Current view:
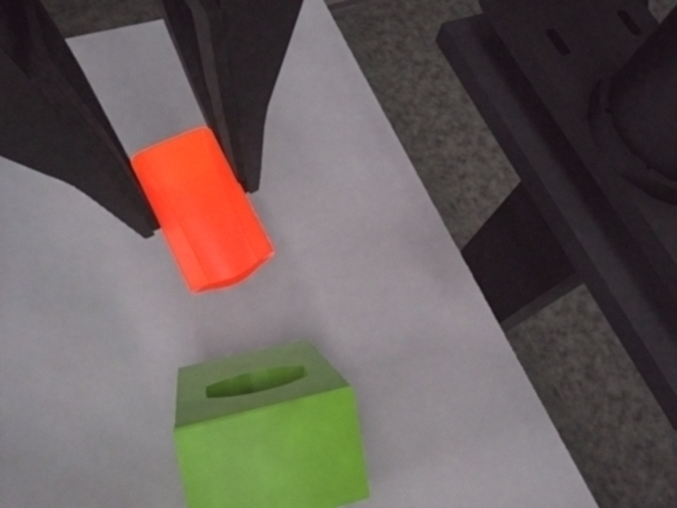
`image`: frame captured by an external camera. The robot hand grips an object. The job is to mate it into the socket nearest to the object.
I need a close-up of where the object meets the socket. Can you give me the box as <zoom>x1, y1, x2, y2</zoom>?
<zoom>70, 110, 450, 490</zoom>
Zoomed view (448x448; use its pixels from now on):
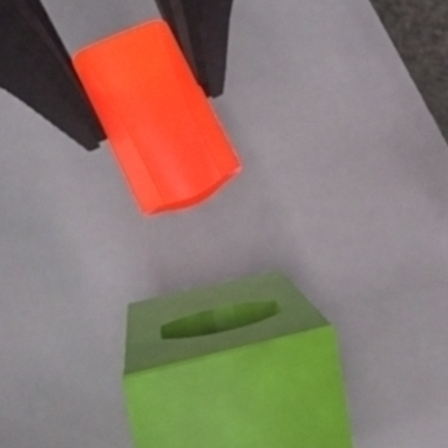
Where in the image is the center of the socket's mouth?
[221, 319]
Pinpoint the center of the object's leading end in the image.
[197, 199]
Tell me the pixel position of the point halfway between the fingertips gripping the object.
[150, 107]
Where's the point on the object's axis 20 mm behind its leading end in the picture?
[158, 121]
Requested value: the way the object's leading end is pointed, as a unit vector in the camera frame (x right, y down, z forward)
[0.46, 0.89, -0.09]
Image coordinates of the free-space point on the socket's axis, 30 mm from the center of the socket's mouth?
[197, 183]
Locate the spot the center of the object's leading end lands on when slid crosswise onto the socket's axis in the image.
[201, 204]
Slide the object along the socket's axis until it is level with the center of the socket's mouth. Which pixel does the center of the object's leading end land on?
[216, 308]
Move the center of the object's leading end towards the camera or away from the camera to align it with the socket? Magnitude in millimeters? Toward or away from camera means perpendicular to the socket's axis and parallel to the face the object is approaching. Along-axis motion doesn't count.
8.6 mm towards
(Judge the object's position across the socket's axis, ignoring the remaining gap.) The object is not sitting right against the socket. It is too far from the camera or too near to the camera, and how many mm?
Too far from the camera, by 8.6 mm.
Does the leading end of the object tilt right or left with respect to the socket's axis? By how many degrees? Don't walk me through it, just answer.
16 degrees right
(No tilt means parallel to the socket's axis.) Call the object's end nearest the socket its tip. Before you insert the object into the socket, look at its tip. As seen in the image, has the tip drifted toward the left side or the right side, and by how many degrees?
The right side, 16 degrees
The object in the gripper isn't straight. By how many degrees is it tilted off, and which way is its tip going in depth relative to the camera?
15°, tip toward the camera
